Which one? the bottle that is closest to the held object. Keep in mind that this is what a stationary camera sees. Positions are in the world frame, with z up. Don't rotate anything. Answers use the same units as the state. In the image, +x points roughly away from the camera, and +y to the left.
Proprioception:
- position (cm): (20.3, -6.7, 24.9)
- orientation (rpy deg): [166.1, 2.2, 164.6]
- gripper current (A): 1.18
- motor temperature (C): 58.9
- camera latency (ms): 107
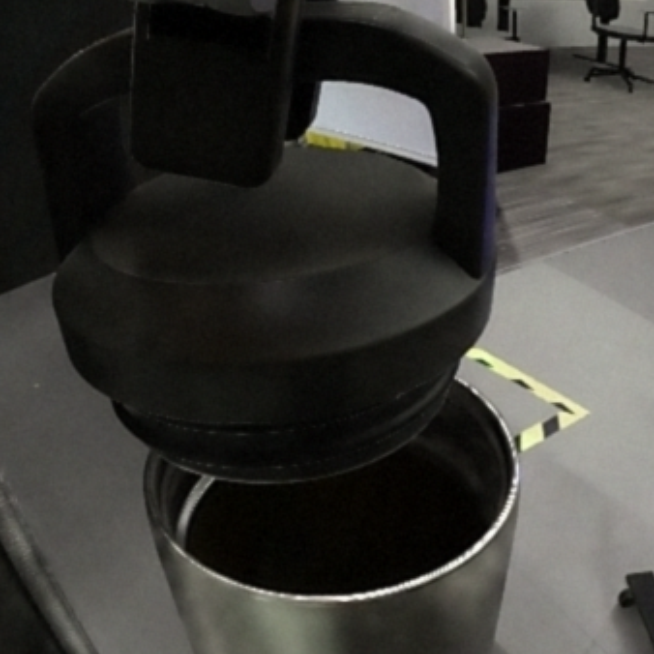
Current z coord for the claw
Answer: 24.9
